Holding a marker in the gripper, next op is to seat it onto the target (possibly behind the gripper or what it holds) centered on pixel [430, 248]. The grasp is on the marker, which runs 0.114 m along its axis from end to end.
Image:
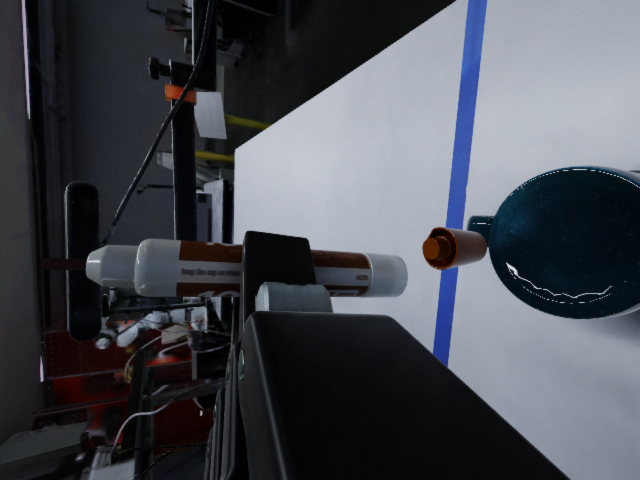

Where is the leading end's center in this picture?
(393, 275)
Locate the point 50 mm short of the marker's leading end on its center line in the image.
(277, 271)
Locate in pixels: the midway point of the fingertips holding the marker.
(269, 260)
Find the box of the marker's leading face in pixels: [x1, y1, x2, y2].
[381, 254, 408, 297]
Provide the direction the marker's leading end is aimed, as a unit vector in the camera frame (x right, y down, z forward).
[0.92, 0.08, 0.39]
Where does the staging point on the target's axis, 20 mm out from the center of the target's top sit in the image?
(395, 250)
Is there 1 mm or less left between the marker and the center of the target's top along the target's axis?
no
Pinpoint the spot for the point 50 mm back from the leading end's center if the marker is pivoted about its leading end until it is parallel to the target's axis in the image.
(281, 286)
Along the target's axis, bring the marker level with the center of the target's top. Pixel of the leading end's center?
(421, 273)
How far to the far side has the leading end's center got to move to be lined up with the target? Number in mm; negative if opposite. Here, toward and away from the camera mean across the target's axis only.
-6.7
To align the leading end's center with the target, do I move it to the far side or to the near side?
near side
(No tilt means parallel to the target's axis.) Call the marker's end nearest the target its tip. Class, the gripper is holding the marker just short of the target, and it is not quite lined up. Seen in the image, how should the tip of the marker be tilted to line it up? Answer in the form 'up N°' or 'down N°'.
up 6°
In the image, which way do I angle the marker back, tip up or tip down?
Tip up
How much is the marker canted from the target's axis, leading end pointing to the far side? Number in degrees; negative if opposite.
-4
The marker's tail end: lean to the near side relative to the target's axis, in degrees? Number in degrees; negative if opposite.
-4
